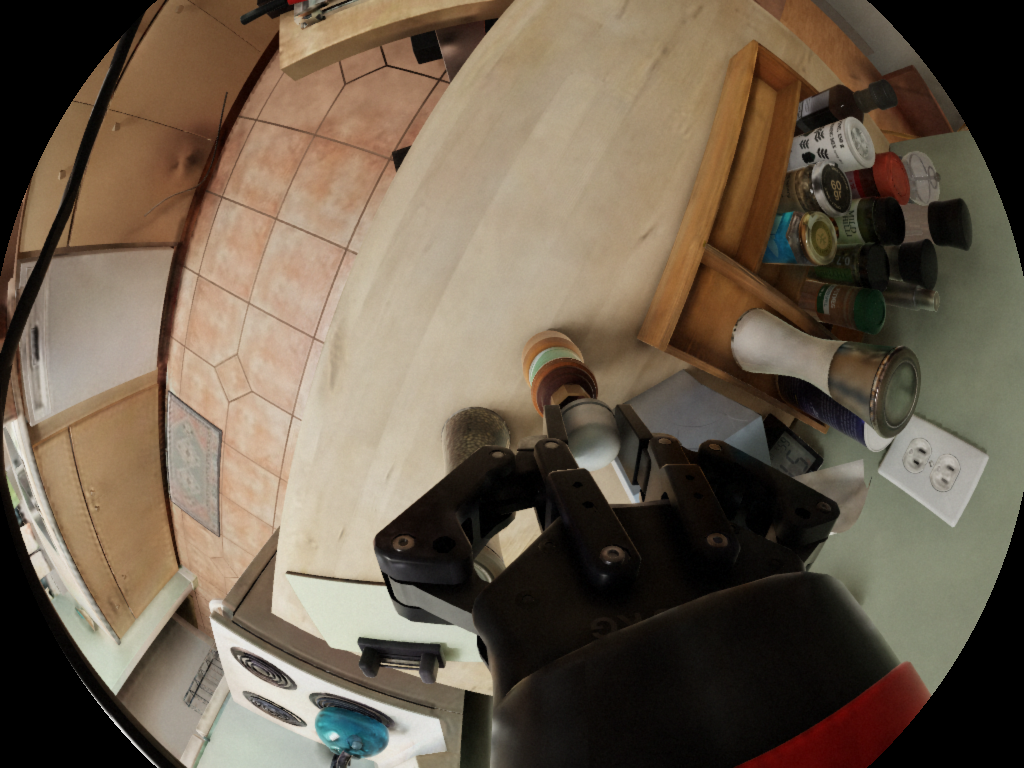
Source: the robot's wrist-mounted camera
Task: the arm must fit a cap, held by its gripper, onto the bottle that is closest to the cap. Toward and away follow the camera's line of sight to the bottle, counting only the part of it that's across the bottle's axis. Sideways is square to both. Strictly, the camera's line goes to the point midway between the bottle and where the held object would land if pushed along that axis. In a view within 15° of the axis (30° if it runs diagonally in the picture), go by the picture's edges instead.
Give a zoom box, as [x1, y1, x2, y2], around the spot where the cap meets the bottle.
[500, 350, 620, 470]
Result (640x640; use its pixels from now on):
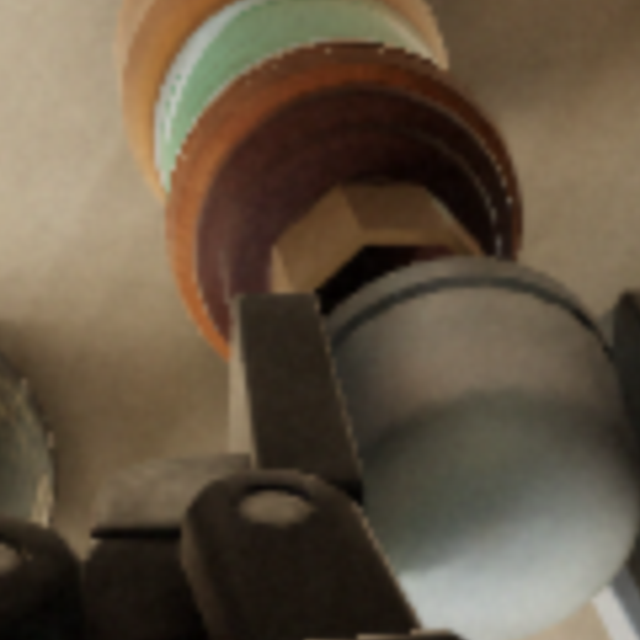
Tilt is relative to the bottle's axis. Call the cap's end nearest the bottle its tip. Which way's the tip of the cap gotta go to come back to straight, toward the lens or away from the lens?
Away
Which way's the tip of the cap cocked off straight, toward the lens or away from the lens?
Toward
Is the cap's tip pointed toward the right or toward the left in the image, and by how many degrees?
Toward the right, 7°
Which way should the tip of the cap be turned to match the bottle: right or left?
Left
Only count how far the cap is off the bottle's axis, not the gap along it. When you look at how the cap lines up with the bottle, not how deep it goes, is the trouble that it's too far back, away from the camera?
No
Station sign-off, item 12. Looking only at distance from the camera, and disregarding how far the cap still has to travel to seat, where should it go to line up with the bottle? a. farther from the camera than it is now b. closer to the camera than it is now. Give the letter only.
a
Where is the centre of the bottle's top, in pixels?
[400, 335]
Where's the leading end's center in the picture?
[450, 398]
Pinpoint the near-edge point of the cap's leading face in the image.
[384, 273]
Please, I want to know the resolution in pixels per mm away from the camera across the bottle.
8.8
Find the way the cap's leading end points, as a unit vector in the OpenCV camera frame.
[0.01, -0.47, 0.88]
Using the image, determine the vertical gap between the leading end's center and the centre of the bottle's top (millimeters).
26.6 mm
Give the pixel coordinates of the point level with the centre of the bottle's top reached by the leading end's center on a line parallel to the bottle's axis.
[399, 298]
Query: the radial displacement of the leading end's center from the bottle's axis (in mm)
4.1 mm
